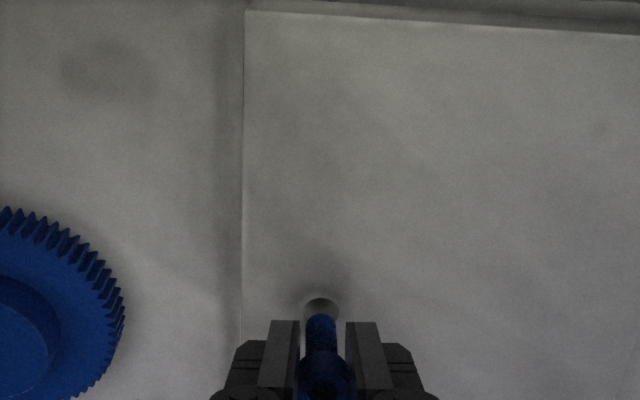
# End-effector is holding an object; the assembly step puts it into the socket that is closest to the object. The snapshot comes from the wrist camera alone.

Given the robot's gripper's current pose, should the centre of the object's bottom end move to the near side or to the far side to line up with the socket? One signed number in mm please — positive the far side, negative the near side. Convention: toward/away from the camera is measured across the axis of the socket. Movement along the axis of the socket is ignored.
-3

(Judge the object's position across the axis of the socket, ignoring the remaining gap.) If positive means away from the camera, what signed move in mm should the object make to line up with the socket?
-3 mm

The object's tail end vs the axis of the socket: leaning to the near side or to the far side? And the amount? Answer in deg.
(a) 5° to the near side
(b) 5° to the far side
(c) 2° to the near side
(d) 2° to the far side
a

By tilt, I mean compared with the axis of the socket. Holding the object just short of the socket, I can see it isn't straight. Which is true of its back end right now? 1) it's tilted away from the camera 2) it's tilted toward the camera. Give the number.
2
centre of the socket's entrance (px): (320, 313)
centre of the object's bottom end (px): (320, 325)
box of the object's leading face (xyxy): [305, 312, 336, 338]
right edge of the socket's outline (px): (338, 313)
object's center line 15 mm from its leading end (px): (321, 361)
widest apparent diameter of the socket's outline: 35 px
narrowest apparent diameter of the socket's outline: 28 px
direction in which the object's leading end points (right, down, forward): [-0.02, -0.39, 0.92]
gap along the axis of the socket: 1 mm
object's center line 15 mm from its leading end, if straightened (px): (321, 366)
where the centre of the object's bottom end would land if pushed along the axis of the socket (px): (320, 323)
